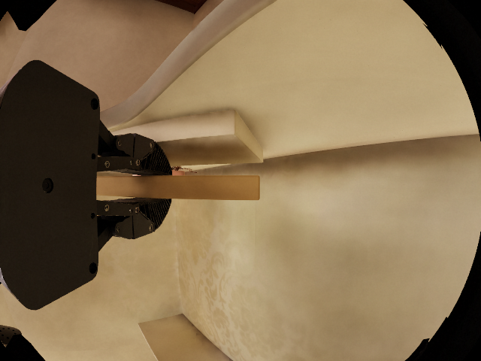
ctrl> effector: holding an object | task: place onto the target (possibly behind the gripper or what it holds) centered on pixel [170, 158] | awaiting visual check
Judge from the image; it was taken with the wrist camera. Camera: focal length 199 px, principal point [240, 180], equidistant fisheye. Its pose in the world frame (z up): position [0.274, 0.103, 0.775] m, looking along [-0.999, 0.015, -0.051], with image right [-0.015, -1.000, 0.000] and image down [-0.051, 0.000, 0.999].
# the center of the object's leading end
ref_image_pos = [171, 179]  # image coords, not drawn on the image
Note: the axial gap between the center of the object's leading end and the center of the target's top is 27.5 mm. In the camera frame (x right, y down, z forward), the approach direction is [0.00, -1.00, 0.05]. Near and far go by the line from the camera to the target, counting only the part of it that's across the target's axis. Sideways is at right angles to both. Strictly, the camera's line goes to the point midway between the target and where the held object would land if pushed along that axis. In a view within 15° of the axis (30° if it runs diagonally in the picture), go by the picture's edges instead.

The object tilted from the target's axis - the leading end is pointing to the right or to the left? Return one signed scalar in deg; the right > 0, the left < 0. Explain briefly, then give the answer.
Leading end at [171, 179]
10 mm back along its center line: [171, 187]
If it were straight, that would be at [171, 187]
The difference has a component of 0.0 px to the right
At about 0.83 px/mm, that's 0.0 / 0.83 = 0.0 mm
Its tail end leans asin(0.0 / 10) = 0° that way
So: 0
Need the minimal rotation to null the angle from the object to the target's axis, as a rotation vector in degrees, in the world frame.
[0, 1, 0]
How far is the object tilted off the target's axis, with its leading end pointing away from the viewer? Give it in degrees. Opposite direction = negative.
-1
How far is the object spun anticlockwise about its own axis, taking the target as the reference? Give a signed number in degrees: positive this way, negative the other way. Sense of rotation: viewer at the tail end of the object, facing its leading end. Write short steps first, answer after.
Across its leading end, its midline runs from [107, 179] to [259, 179]
Matched to the target, that would run from [115, 179] to [257, 178]
So it's rolled about 9° clockwise
So: -9
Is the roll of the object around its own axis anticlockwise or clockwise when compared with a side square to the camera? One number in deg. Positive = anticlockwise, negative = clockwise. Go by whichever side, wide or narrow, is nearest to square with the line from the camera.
+25
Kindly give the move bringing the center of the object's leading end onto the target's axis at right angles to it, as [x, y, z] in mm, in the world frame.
[-14.3, 7.7, 0.0]
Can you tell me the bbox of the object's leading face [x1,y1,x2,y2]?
[65, 175, 259, 181]
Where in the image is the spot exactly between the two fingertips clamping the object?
[160, 186]
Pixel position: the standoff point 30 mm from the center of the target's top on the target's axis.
[169, 181]
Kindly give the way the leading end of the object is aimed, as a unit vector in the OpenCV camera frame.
[0.00, -1.00, 0.03]
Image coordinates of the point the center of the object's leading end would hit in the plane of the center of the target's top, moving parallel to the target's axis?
[171, 156]
